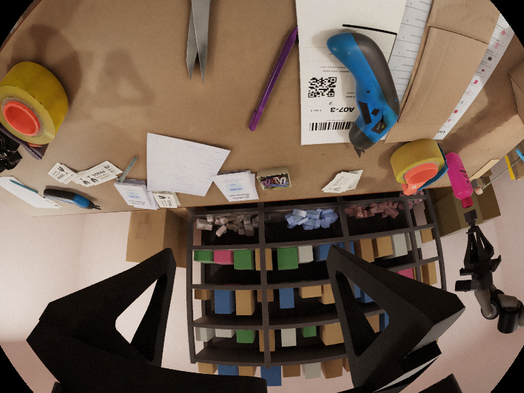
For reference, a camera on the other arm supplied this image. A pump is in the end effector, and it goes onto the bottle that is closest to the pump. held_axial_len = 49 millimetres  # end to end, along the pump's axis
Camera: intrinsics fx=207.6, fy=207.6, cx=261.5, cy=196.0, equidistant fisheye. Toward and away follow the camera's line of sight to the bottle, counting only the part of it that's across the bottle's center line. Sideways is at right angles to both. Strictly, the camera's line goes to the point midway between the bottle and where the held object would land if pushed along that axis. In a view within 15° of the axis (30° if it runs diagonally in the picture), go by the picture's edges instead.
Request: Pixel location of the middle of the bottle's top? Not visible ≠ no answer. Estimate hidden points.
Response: [468, 206]

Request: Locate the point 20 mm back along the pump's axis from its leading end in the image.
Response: [471, 219]

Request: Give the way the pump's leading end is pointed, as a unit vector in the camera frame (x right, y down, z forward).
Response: [-0.12, -0.94, 0.32]

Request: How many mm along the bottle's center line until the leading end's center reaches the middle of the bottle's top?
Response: 11 mm

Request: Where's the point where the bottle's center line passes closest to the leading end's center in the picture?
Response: [469, 211]

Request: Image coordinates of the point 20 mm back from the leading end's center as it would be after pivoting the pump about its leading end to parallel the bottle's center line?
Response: [471, 219]

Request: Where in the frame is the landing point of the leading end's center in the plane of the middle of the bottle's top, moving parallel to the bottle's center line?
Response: [468, 206]

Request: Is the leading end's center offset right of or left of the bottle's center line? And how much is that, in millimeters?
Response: Hard to tell from this view: somewhere between 4 mm left and 8 mm right. I'd look again from closer, or from another side.
